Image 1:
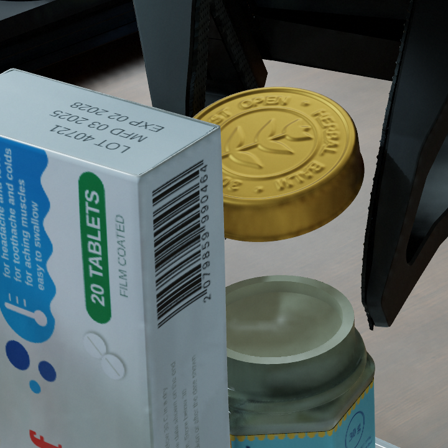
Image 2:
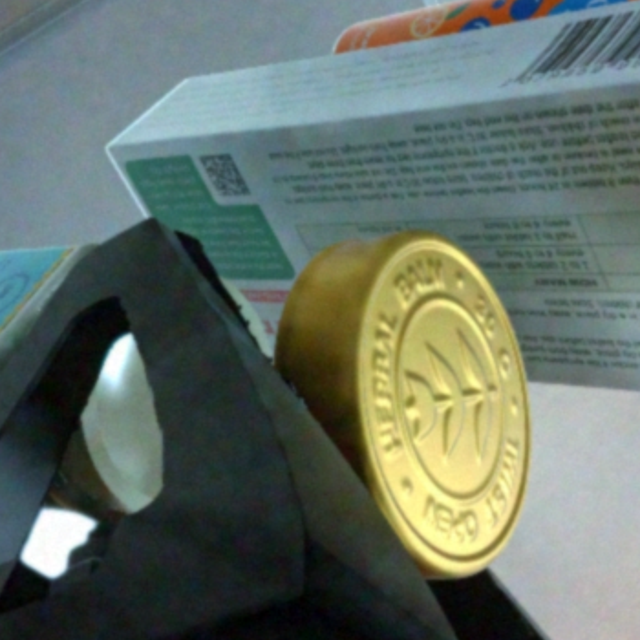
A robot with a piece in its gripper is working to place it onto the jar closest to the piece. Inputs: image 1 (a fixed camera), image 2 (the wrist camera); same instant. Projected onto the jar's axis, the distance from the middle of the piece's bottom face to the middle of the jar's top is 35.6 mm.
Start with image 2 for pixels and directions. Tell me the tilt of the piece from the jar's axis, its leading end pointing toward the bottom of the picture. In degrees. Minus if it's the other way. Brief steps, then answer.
Leading end at (377, 408)
10 mm back along its center line: (451, 398)
If it were straight, that would be at (446, 414)
The difference has a component of 15.7 px toward the top of the picture
At about 8.97 px/mm, that's 15.7 / 8.97 = 1.8 mm
Its back end leans asin(1.8 / 10) = 10° that way, so its leading end points toward the bottom of the picture
So: +10
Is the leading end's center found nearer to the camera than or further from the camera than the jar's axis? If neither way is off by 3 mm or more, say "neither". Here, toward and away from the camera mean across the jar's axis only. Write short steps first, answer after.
Image 2: leading end at (377, 408), jar at (185, 393)
Image 1: leading end at (270, 179), jar at (275, 317)
Let g be the gap along the axis, d the offset away from image 2's camera, and s the offset downward in image 2
s ≈ 0.1 mm
In image 2 it looks 22.6 mm out along the axis: 0.65 g + 0.76 d = 22.6
In image 1 it looks 29.6 mm out along the axis: 0.83 g - 0.08 d + 0.55 s = 29.6
Solving: g = 35.5 mm, d = -0.7 mm
So: neither
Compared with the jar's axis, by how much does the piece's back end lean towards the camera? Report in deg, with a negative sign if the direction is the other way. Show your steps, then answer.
Leading end at (377, 408)
10 mm back along its center line: (451, 398)
If it were straight, that would be at (446, 414)
The difference has a component of 6.0 px further from the camera
At about 5.43 px/mm, that's 6.0 / 5.43 = 1.1 mm
Its back end leans asin(1.1 / 10) = 6° that way, so its leading end points nearer to the camera
So: -6
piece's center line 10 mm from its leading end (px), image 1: (264, 143)
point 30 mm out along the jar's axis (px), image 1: (268, 202)
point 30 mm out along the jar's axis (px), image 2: (346, 405)
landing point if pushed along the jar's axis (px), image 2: (181, 393)
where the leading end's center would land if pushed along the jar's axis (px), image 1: (278, 317)
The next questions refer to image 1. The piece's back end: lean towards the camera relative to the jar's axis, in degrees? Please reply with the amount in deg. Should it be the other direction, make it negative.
+11
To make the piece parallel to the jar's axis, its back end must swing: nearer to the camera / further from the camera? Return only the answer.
further
